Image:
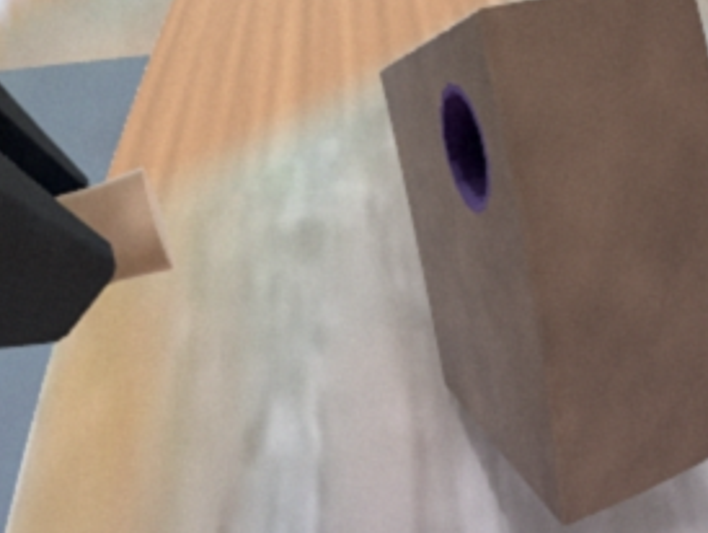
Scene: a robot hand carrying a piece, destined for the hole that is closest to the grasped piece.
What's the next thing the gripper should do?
Tilt the piece's tail end 5° toward the top of the picture and 4° away from the viewer, pivoting on its leading end. Shift the piece 0.006 m away from the viewer. Then slide it straight in.
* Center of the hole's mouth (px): (463, 148)
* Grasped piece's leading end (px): (159, 218)
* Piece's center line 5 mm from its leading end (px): (117, 231)
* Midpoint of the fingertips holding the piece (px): (79, 259)
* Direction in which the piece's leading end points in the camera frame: [0.94, -0.29, 0.17]
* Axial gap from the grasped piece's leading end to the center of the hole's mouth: 0.037 m
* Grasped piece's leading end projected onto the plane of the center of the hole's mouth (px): (478, 145)
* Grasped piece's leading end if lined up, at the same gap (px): (167, 217)
